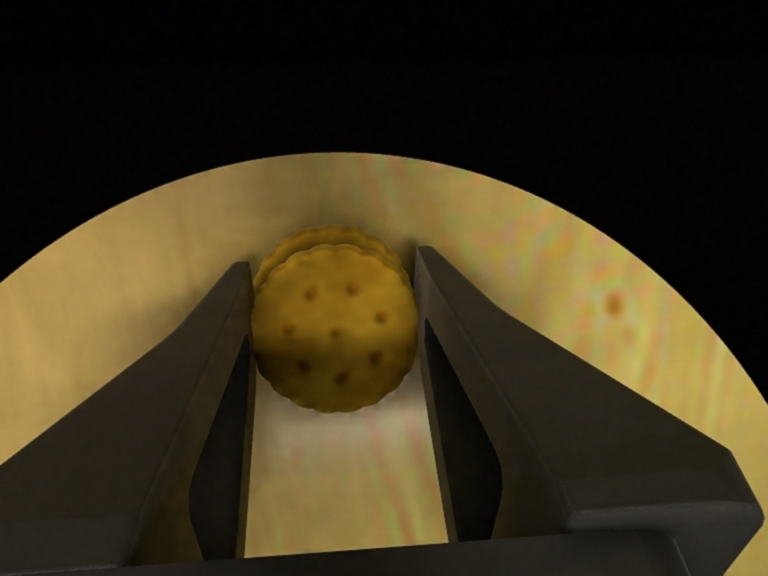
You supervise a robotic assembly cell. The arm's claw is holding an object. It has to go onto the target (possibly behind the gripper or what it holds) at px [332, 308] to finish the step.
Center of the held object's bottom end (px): [335, 326]
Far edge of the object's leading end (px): [344, 405]
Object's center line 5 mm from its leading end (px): [337, 332]
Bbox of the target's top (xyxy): [250, 230, 412, 382]
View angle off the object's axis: 14.6°
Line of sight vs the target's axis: 17.3°
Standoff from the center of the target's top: 3.7 mm
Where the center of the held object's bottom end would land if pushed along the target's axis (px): [335, 320]
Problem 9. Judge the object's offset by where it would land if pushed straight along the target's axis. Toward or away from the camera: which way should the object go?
Toward the camera
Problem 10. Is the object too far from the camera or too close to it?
Too far from the camera, by 2.6 mm.
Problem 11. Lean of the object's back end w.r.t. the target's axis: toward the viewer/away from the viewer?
Toward
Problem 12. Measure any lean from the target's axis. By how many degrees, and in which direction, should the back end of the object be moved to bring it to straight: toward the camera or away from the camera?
4.3°, away from the camera
